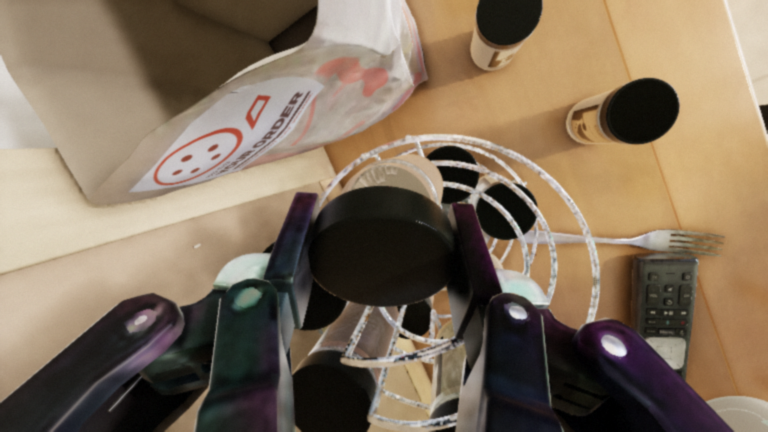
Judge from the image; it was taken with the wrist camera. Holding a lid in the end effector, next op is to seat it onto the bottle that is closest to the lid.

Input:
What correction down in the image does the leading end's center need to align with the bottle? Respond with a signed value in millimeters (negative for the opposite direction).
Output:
-3.0

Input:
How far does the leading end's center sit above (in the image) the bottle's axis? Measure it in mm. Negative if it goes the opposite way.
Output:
-3.0

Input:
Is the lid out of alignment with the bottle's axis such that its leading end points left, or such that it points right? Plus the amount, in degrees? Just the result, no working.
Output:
8° left

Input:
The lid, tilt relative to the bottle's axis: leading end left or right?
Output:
left

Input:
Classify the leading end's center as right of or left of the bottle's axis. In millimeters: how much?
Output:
4.6 mm right

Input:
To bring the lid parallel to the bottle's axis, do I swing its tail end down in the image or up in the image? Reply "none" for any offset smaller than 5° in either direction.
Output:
up

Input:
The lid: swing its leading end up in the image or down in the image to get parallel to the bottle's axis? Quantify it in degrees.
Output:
32° down
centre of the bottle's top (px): (389, 208)
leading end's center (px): (382, 238)
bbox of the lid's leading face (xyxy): [313, 185, 452, 278]
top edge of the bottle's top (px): (389, 165)
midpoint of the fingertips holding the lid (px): (383, 218)
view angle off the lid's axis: 48°
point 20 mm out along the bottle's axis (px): (380, 218)
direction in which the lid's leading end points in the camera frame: [0.02, -0.70, 0.72]

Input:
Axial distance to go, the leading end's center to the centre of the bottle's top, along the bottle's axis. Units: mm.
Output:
Unclear from nearly end-on: about 26 to 41 mm. A look from the side would help.
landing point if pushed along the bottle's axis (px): (399, 215)
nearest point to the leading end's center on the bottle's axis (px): (369, 229)
